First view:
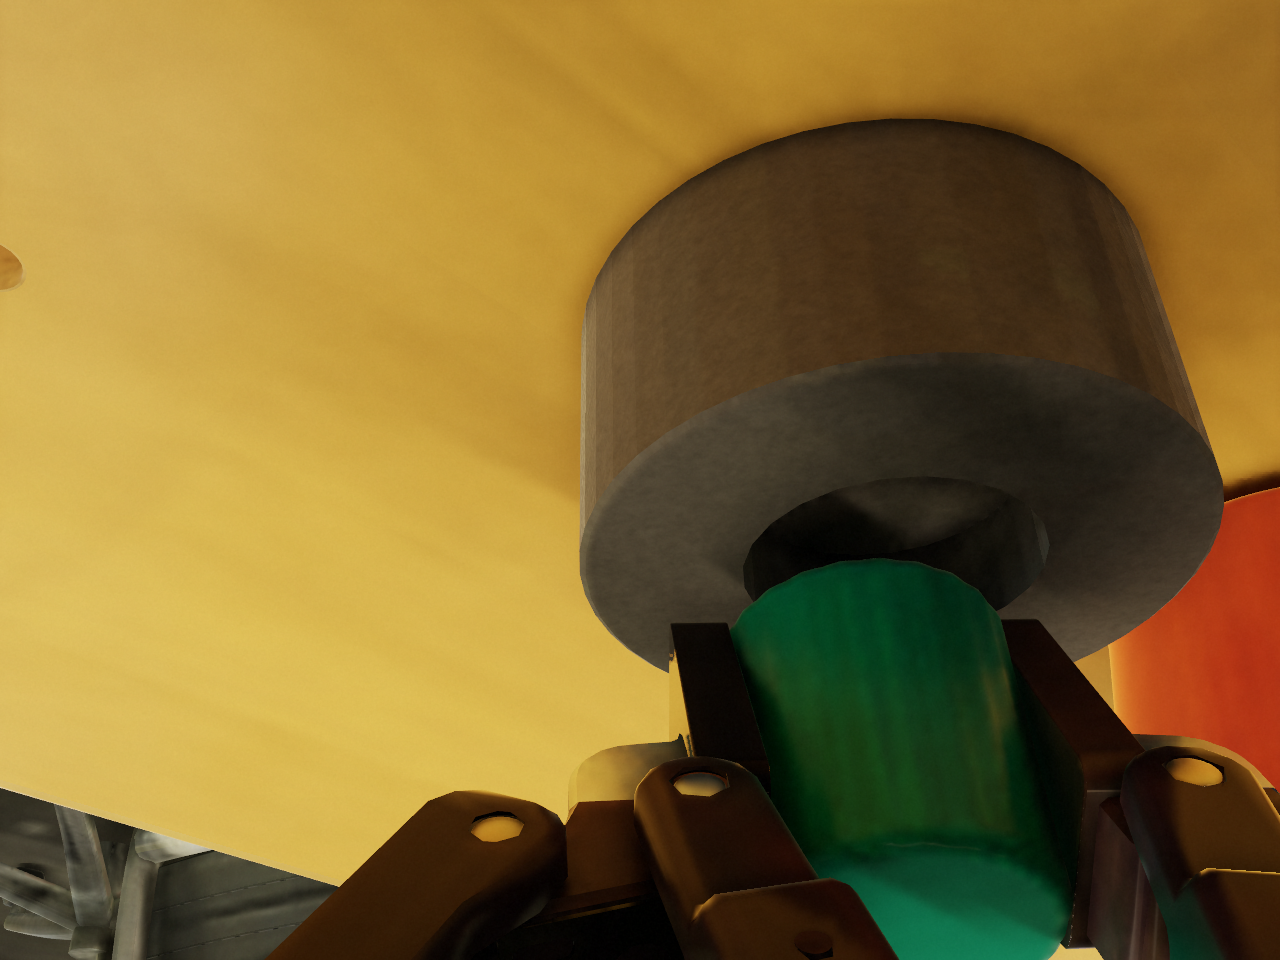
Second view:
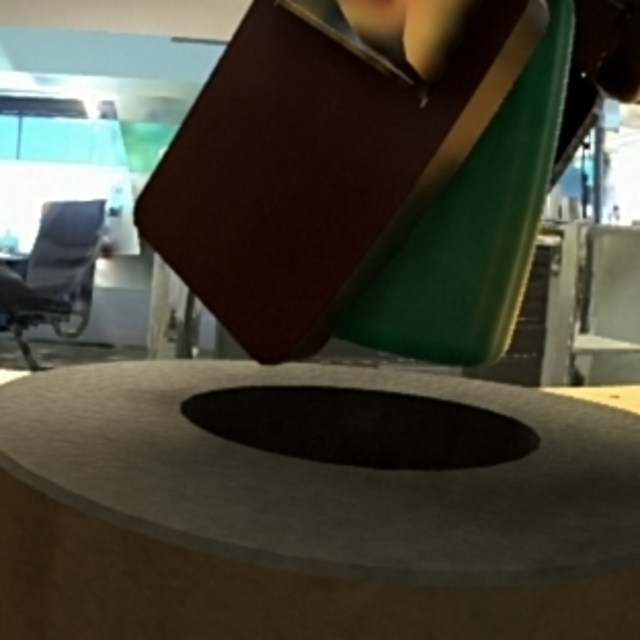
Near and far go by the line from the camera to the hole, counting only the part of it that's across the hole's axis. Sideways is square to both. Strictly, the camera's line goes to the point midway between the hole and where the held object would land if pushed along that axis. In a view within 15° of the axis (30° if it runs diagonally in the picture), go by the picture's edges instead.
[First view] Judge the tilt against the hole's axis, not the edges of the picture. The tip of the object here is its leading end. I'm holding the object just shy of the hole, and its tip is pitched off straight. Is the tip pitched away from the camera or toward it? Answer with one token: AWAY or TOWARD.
AWAY
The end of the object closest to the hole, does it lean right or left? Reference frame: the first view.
It leans left.
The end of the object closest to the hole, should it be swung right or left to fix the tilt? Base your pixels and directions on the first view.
It should be swung right.
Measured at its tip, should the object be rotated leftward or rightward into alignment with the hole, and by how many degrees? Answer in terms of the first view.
Rightward, 2.4°
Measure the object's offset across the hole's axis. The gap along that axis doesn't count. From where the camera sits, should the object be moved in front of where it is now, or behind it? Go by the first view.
in front
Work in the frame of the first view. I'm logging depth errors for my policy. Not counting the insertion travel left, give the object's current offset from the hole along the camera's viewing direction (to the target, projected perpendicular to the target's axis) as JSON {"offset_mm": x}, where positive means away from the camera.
{"offset_mm": 3}
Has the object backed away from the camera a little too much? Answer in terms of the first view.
Yes
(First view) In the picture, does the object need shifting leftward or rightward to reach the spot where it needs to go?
It needs shifting rightward.
